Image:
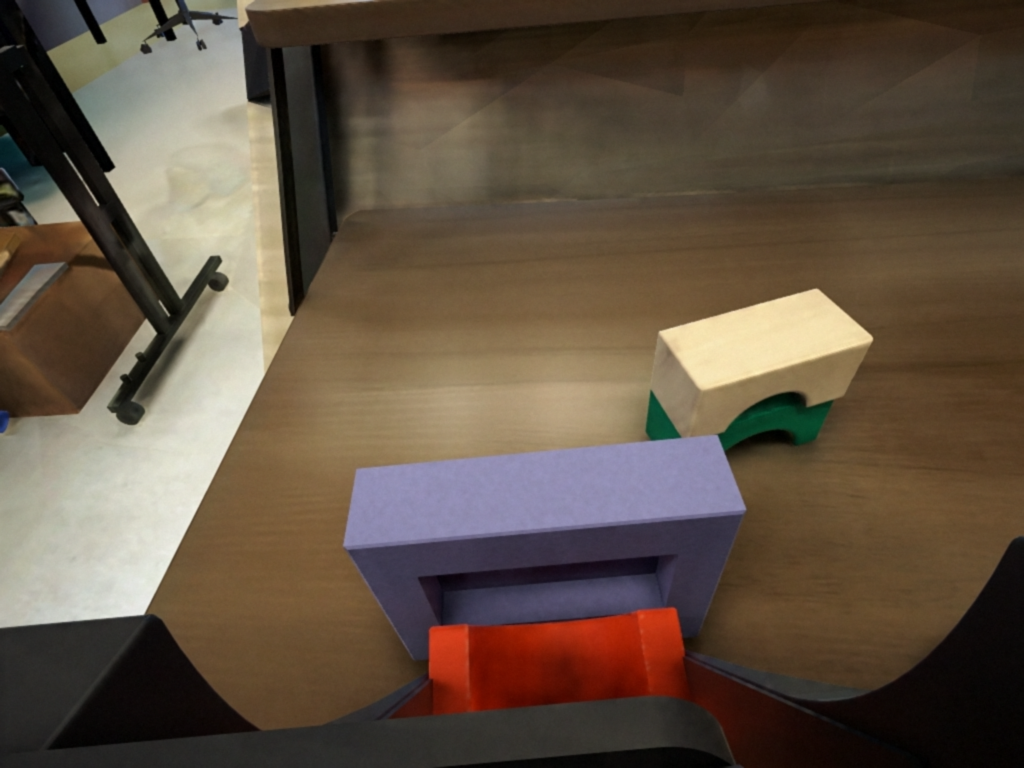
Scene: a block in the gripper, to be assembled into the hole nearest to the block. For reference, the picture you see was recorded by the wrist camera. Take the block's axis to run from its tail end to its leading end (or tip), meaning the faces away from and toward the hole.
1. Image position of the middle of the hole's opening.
(549, 595)
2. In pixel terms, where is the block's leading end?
(551, 620)
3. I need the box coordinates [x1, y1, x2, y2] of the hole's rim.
[417, 553, 678, 629]
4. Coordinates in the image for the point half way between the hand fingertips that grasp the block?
(552, 675)
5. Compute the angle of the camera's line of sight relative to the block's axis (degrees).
85.6°
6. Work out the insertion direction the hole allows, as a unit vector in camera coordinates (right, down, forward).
[-0.05, -0.71, 0.70]
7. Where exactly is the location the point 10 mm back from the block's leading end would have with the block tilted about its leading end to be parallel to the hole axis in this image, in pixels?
(555, 661)
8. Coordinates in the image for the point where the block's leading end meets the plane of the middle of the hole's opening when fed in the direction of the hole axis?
(549, 598)
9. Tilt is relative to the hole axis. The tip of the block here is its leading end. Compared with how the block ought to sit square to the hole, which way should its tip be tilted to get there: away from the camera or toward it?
Away from the camera
